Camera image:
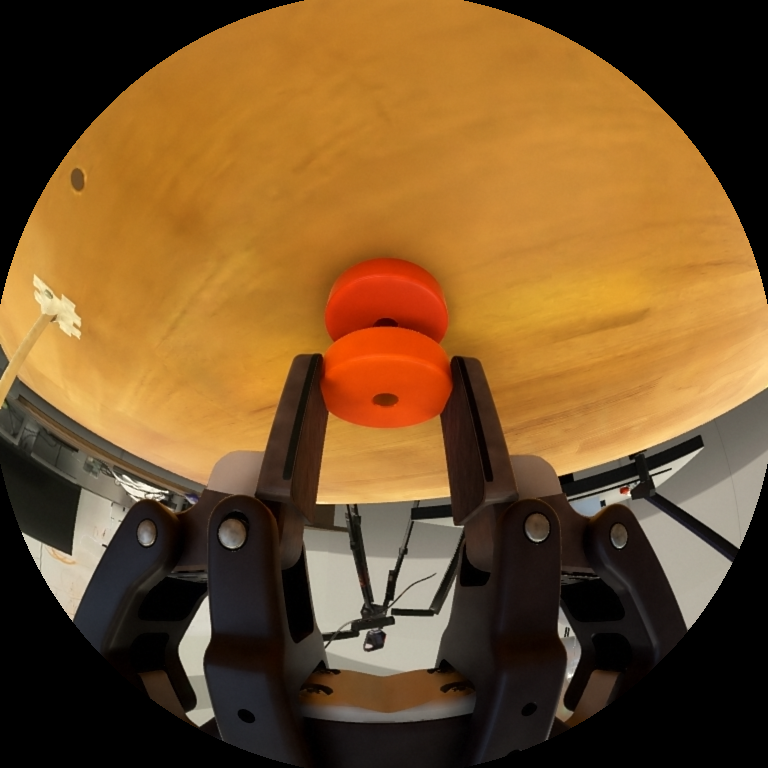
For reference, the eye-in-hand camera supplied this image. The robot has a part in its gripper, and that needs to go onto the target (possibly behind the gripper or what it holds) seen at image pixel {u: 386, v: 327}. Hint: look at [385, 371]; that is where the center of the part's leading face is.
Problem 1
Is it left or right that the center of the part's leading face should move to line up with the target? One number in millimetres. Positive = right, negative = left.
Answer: -0.3
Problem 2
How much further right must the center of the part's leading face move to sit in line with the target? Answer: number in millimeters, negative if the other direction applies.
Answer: -0.3
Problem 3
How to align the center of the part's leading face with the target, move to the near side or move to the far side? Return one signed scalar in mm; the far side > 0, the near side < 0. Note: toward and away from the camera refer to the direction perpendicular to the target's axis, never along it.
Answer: -6.7
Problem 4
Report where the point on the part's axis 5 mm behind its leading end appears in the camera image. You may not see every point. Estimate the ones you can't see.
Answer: [385, 386]
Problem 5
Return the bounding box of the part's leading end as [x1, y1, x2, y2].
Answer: [321, 325, 449, 403]
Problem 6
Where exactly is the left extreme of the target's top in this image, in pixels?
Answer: [324, 326]
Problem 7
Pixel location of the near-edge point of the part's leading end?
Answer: [387, 324]
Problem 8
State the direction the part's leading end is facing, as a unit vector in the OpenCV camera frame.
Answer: [0.01, -0.83, 0.56]
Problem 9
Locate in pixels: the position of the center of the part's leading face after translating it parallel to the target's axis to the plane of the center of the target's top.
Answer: [386, 343]
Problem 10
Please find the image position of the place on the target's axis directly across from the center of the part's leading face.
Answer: [385, 356]
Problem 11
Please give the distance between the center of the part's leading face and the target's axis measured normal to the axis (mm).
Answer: 6.8
